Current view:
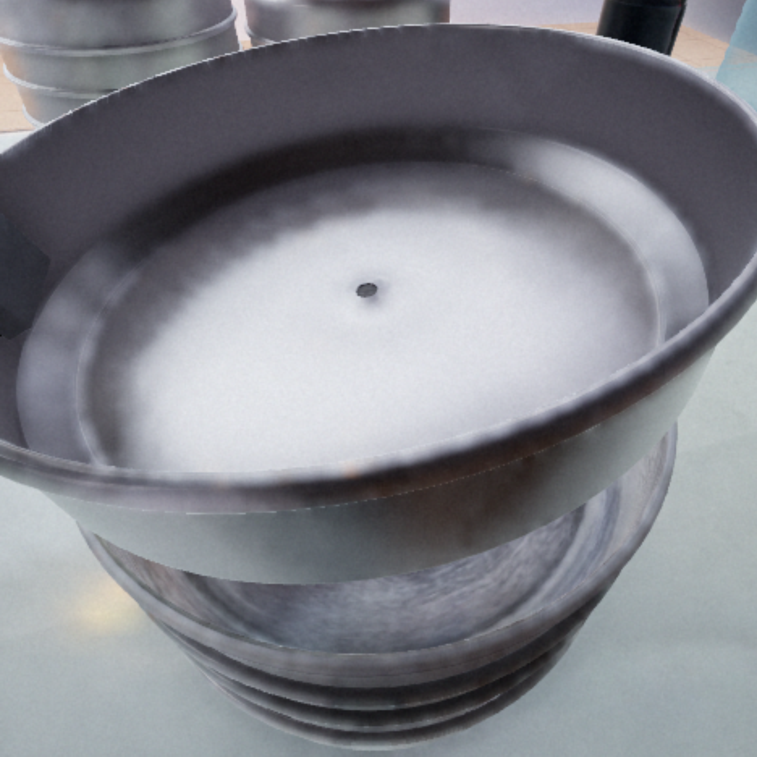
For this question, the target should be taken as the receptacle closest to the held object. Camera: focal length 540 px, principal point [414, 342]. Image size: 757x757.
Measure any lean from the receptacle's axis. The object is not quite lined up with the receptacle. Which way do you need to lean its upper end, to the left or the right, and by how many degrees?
To the right, 7°
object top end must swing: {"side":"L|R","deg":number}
{"side":"R","deg":7}
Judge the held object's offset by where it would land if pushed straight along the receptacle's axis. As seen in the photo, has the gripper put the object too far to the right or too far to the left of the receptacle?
It has put it too far to the left.
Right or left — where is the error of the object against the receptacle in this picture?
Left
